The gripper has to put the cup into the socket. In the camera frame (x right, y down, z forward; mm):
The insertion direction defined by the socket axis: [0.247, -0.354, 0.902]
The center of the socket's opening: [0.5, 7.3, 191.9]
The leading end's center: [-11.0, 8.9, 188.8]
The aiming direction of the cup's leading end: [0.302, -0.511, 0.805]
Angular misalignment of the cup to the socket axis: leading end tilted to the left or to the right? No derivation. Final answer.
Right
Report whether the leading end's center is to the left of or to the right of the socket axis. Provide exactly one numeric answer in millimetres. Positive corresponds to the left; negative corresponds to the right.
+10.2
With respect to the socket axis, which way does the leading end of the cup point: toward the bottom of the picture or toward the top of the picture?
Up
